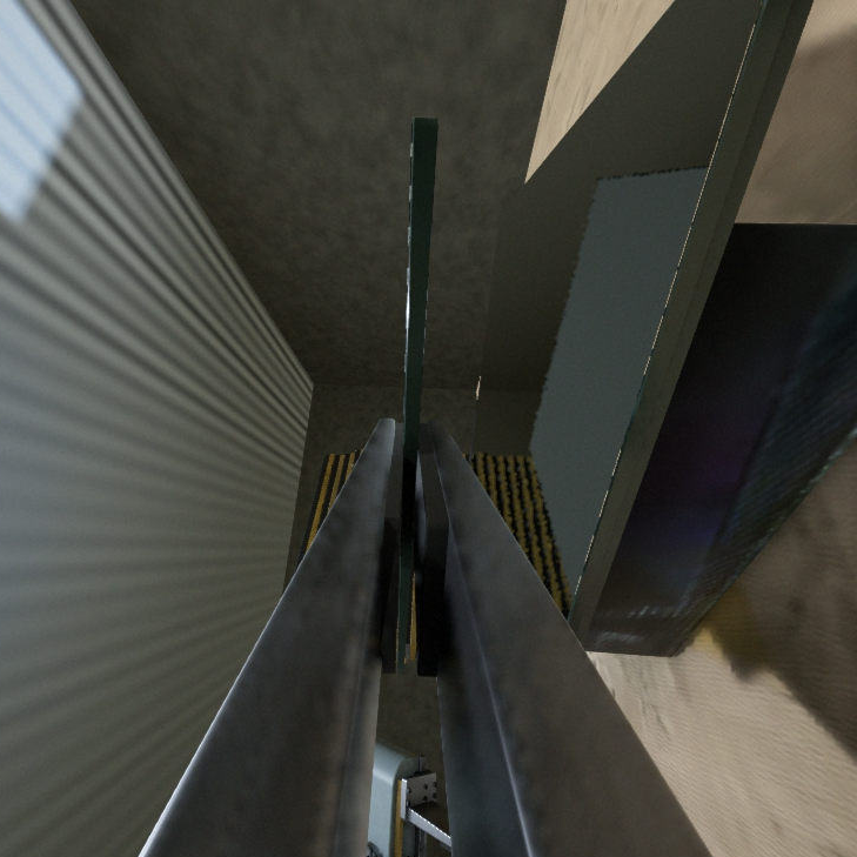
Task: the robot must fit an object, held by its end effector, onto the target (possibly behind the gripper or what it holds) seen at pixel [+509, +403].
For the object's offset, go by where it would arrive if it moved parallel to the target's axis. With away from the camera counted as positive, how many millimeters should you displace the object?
-10.2 mm
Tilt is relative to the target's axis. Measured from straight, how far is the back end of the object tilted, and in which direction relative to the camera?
3°, toward the camera
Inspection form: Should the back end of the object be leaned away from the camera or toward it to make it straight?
The back end should be leaned 3° away from the camera.
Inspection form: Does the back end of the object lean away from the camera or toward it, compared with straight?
The back end leans 3° toward the camera.
